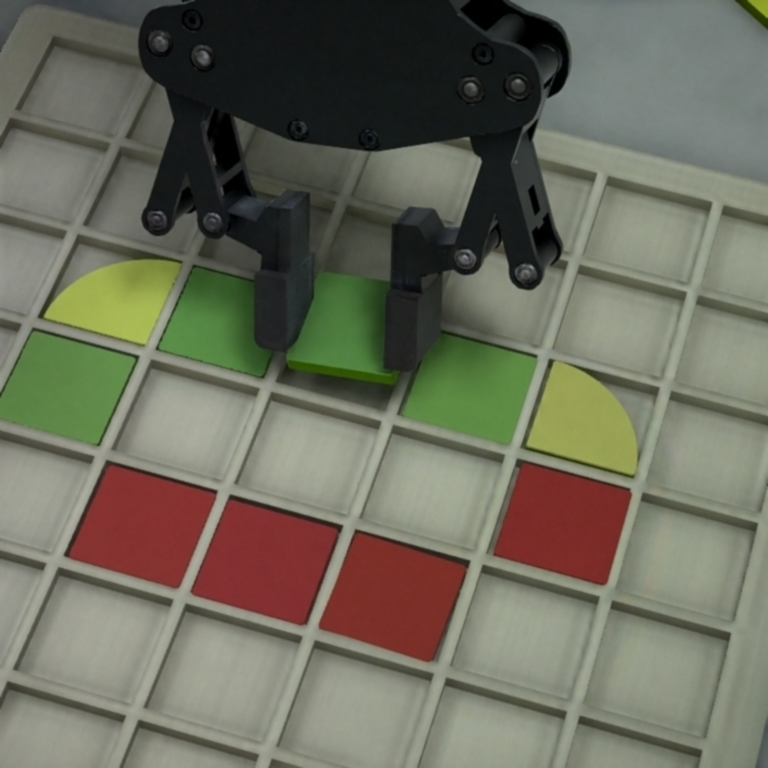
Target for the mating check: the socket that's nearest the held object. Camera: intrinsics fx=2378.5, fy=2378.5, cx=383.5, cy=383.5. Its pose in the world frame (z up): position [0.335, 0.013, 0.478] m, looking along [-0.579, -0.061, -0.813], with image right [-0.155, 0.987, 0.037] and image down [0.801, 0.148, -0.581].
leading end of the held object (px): (357, 331)
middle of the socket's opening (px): (347, 352)
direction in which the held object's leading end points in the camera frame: [0.15, 0.58, 0.80]
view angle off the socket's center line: 36°
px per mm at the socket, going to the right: 4.3
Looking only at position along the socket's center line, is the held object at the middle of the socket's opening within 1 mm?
no
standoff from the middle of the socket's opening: 9.1 mm
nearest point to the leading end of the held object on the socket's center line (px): (348, 328)
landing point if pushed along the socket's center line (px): (356, 355)
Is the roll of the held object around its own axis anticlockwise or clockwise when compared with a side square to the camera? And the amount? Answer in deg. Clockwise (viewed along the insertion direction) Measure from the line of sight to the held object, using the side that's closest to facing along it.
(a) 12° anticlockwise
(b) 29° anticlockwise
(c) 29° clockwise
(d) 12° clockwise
c
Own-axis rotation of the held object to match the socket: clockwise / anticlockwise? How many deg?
0°
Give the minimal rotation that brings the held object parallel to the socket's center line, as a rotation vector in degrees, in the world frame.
[-11, -2, 0]
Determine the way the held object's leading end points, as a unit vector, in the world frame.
[-0.03, 0.18, -0.98]
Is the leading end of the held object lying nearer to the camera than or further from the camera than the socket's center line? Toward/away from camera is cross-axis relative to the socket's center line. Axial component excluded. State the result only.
nearer
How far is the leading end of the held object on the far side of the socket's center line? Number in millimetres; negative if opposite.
-0.7
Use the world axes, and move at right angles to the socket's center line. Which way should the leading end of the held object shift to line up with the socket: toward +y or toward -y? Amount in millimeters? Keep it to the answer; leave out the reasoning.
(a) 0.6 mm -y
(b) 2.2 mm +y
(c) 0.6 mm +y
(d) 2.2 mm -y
d
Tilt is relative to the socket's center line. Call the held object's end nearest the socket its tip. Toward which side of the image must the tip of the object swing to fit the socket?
Left
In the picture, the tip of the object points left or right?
right
